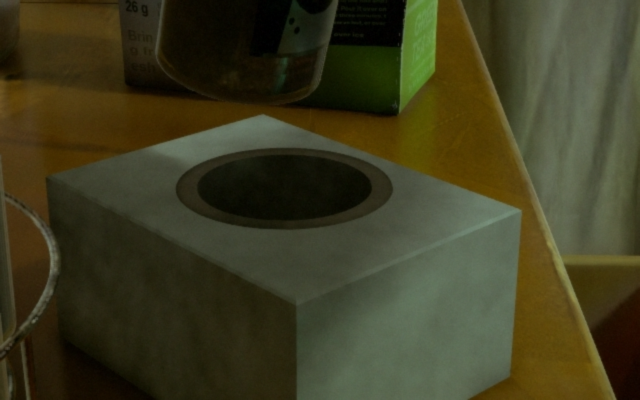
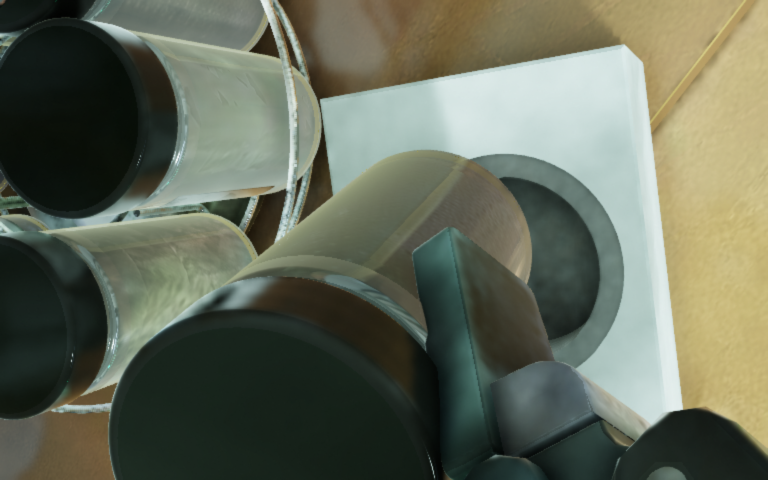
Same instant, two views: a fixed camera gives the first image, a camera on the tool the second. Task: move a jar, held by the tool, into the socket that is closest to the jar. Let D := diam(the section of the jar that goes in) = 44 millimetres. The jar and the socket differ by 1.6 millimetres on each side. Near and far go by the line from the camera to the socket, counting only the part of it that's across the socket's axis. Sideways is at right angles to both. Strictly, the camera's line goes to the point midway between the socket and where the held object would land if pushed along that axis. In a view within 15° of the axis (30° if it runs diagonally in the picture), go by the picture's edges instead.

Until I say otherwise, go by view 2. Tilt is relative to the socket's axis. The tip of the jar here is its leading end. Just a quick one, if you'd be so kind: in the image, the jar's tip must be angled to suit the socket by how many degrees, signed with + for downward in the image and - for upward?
+13.1°
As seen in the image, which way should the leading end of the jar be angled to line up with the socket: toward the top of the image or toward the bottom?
bottom
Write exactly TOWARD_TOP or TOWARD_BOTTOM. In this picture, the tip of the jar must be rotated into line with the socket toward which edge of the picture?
TOWARD_BOTTOM
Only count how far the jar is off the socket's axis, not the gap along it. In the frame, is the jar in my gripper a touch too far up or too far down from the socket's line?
up
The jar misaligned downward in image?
No
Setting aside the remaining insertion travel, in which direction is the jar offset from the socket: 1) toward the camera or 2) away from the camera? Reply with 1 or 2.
2
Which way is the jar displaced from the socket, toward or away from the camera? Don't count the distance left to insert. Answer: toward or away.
away
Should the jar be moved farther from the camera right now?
No
